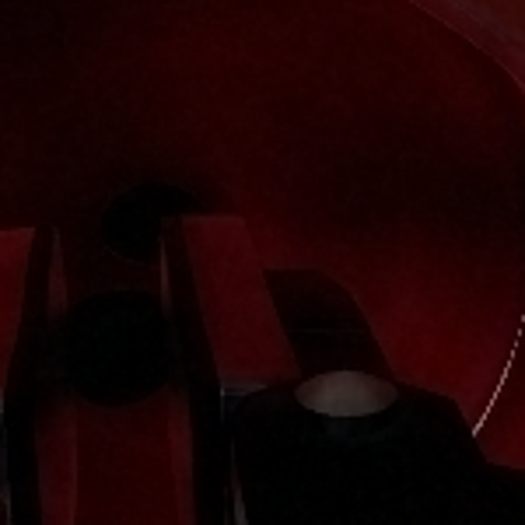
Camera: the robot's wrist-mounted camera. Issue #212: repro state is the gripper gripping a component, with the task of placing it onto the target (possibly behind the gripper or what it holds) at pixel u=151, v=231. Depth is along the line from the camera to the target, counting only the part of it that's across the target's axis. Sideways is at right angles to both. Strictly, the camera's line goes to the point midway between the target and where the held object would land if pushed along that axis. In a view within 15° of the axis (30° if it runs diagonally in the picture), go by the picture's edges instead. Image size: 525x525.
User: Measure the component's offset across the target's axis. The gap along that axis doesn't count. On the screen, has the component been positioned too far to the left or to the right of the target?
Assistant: It has been positioned too far to the right.

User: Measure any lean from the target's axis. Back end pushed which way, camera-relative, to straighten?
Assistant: Away from the camera.

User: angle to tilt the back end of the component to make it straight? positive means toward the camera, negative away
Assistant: -11.0°

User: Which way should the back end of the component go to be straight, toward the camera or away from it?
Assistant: Away from the camera, by 11.0°.
